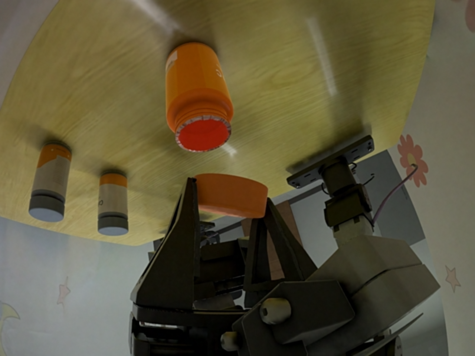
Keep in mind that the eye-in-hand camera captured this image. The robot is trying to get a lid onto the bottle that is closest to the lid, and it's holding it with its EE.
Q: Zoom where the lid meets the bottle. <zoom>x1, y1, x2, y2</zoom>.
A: <zoom>130, 60, 300, 230</zoom>
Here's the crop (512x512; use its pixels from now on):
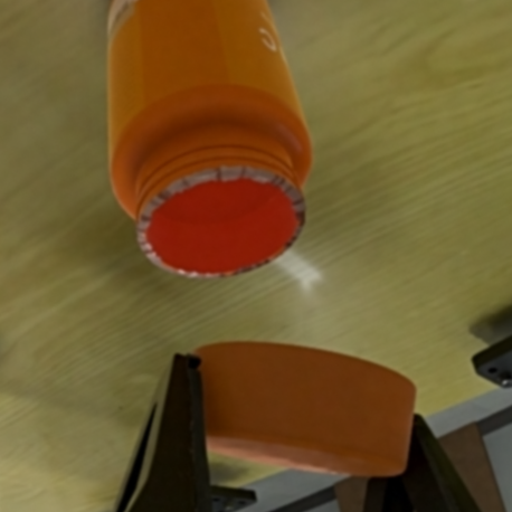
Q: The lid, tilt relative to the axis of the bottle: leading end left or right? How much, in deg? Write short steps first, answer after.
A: Leading end at [303, 375]
10 mm back along its center line: [296, 420]
If it were straight, that would be at [313, 417]
The difference has a component of 16.8 px left
At about 4.63 px/mm, that's 16.8 / 4.63 = 3.6 mm
Its tail end leans asin(3.6 / 10) = 21° that way, so its leading end points right
So: Right, 21°
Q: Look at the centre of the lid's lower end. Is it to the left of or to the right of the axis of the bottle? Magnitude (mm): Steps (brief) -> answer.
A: Leading end at [303, 375], bottle at [223, 229]
Gap along the axis ≈ 36.3 mm
Pushed straight on, it lands at [273, 246]
Its miss has a component of 45.0 px right
Scale that way ≈ 4.15 px/mm
Offset = 45.0 / 4.15 = 10.8 mm
So: Right, 10.8 mm
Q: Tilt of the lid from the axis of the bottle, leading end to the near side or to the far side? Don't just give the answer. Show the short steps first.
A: If it were straight, the lid would be seen about 65° from end-on
It's seen about 77° from end-on
Its tail end leans 77 - 65 = 12° to the far side, so its leading end points to the near side
So: Near side
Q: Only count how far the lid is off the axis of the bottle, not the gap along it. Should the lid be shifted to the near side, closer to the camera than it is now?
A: Yes
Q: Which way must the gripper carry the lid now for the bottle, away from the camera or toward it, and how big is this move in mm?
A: Toward the camera, 10.5 mm.
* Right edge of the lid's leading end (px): [415, 392]
